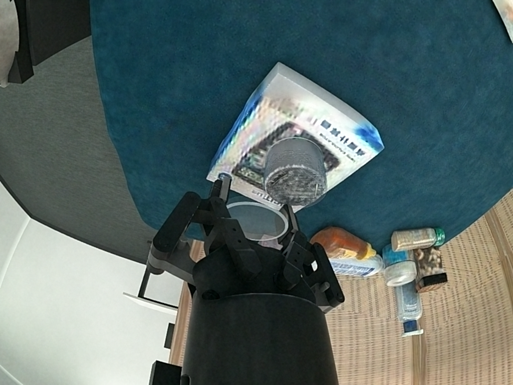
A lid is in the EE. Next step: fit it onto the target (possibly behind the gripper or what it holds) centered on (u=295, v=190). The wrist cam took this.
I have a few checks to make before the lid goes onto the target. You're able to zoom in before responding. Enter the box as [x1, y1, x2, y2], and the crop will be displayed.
[160, 80, 380, 300]
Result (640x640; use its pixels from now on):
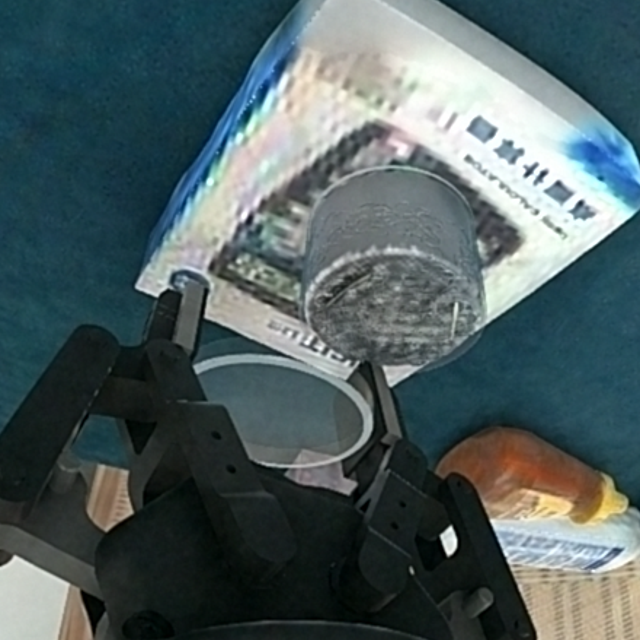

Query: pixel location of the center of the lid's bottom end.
(273, 399)

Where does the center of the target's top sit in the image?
(392, 321)

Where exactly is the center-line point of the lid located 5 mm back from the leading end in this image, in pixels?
(271, 413)

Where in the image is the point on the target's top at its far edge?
(383, 376)

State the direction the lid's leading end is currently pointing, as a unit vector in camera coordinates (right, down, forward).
[0.14, -0.76, 0.63]

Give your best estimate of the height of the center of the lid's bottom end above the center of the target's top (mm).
23.5

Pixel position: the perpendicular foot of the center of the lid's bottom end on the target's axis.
(392, 385)

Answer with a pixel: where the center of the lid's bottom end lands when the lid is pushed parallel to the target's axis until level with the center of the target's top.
(281, 337)

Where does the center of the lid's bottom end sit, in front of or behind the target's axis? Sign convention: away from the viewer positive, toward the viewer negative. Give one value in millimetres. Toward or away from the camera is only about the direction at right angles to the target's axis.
11.7

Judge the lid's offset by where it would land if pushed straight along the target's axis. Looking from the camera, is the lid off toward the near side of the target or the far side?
Far side

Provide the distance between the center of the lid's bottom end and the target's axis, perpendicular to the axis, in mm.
36.1
